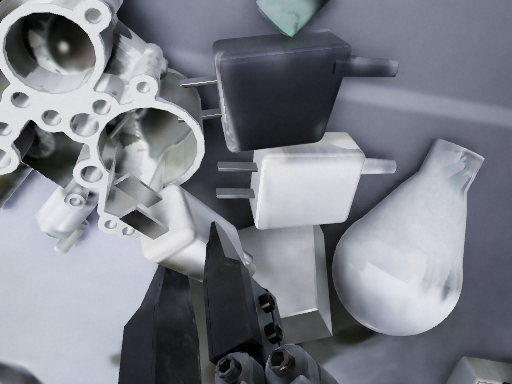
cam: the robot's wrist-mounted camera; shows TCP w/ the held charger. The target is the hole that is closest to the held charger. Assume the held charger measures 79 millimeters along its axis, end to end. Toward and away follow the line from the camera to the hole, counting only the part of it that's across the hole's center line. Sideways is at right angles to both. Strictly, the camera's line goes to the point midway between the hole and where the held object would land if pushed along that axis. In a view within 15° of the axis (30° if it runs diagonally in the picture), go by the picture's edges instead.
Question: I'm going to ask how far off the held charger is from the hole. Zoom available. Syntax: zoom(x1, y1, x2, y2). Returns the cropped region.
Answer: zoom(210, 220, 310, 320)
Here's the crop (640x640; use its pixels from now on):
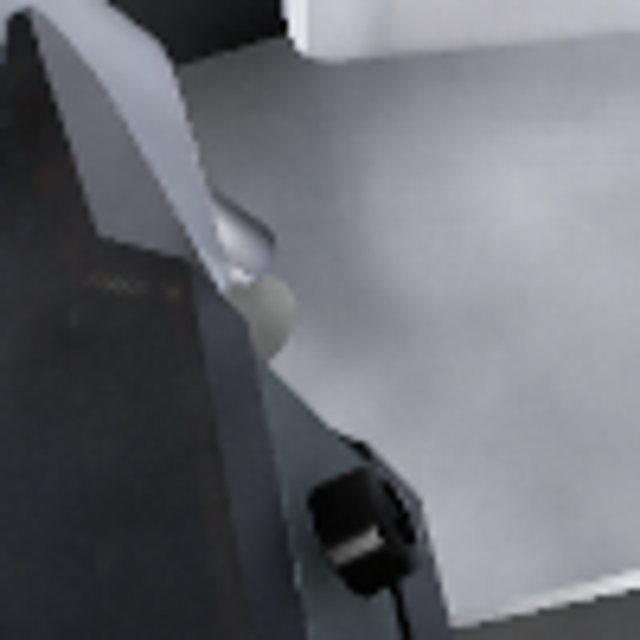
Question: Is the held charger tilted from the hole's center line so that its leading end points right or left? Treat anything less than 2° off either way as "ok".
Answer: Right
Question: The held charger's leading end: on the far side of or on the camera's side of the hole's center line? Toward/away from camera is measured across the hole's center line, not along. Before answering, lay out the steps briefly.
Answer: Leading end at (249, 254), hole at (225, 332)
Gap along the axis ≈ 2.3 mm
Pushed straight in, it lands at (263, 277)
Its miss has a component of 25.8 px away from the camera
Scale that way ≈ 9.61 px/mm
Offset = 25.8 / 9.61 = 2.7 mm
So: Far side
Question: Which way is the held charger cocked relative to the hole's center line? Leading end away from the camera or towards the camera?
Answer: Away
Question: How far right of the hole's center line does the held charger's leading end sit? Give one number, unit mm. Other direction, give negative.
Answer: 4.1
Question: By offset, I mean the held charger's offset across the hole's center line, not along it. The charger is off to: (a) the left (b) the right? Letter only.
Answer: b
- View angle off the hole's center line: 50°
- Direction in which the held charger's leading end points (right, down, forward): [0.43, 0.42, 0.80]
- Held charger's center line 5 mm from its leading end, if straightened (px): (218, 204)
